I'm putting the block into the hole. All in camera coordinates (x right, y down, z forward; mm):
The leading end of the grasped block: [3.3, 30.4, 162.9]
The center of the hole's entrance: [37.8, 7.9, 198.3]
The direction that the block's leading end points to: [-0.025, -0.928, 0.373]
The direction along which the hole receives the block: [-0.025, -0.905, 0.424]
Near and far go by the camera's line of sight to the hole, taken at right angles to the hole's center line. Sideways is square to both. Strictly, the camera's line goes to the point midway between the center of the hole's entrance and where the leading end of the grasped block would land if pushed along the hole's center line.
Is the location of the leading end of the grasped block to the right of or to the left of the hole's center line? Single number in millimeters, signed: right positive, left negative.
-32.3

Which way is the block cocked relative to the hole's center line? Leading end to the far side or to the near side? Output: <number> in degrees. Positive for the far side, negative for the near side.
-3

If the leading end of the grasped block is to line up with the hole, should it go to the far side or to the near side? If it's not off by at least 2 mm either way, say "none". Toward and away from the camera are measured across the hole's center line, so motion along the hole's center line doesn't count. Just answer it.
Far side

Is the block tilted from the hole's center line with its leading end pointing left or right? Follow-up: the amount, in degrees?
0°
